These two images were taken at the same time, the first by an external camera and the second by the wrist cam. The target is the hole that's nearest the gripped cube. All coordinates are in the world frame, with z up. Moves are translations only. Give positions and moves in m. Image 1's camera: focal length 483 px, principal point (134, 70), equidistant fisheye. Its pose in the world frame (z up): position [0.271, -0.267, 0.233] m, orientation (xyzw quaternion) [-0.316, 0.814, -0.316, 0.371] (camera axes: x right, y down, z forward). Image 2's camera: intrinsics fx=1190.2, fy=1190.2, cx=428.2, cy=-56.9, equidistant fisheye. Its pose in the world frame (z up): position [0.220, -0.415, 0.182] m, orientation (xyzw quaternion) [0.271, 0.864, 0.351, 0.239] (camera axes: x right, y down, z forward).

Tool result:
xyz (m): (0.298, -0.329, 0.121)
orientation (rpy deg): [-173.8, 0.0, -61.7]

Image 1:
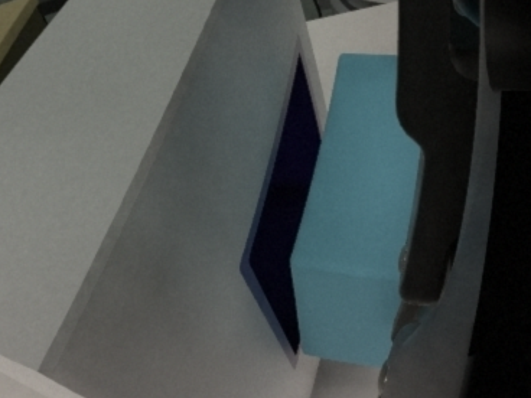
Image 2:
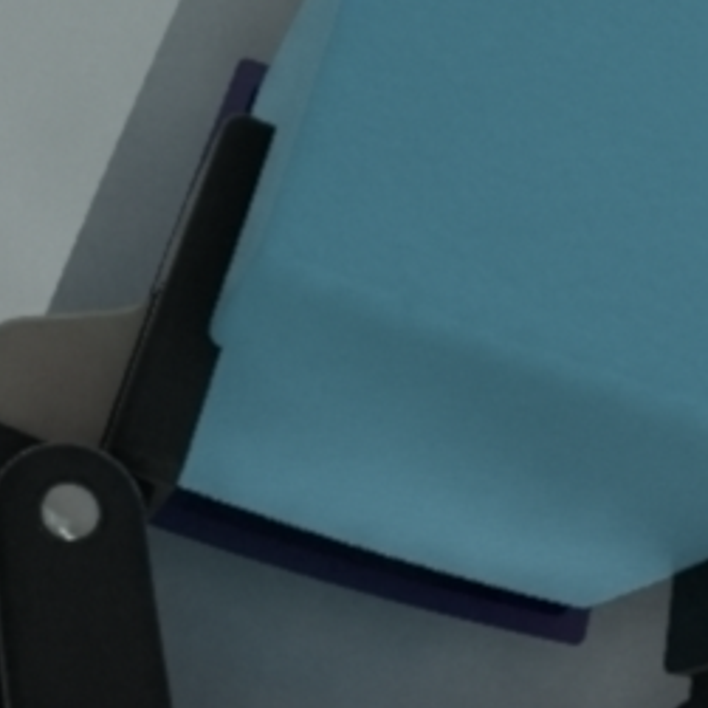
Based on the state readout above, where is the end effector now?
(0.298, -0.329, 0.121)
